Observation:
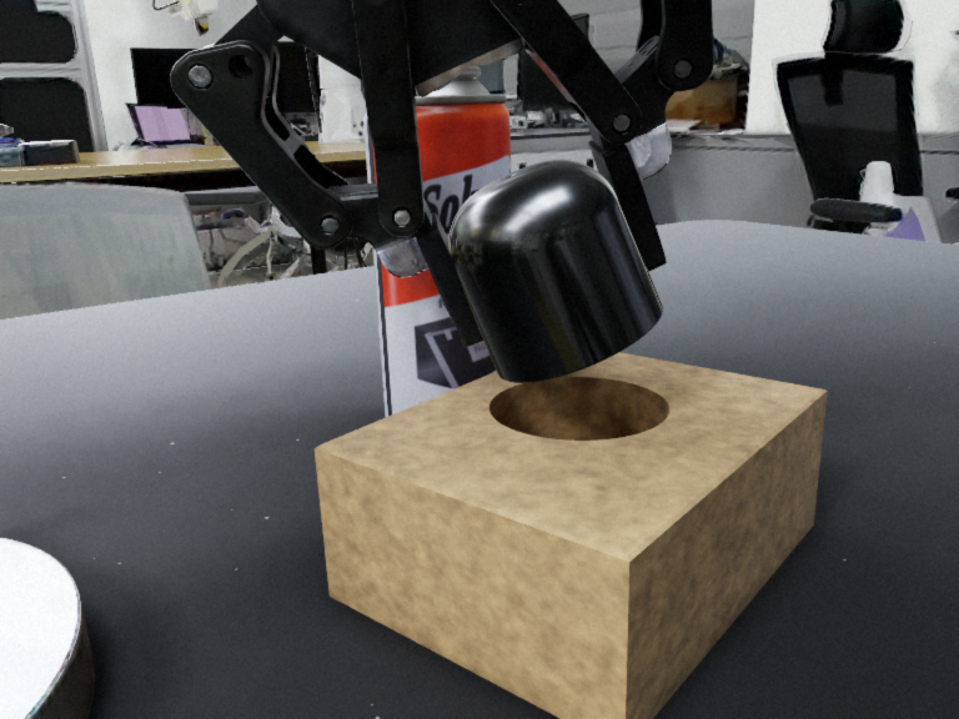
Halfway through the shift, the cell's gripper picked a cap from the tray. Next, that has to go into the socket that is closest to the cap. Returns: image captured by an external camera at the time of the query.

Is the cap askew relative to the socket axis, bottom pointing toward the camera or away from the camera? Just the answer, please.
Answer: Away
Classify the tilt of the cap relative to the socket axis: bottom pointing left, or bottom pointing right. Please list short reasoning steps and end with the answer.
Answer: Bottom at (578, 338)
50 mm back along its center line: (512, 184)
If it were straight, that would be at (579, 168)
The difference has a component of 65.9 px left
At about 3.54 px/mm, that's 65.9 / 3.54 = 18.6 mm
Its upper end leans asin(18.6 / 50) = 22° that way, so its bottom points right
Answer: Right
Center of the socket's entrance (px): (578, 405)
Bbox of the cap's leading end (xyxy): [498, 297, 663, 383]
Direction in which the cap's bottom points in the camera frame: [0.41, 0.87, 0.29]
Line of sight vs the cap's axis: 72°
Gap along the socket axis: 21.7 mm
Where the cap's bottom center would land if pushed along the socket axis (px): (578, 406)
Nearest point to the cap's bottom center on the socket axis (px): (578, 338)
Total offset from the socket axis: 0.5 mm
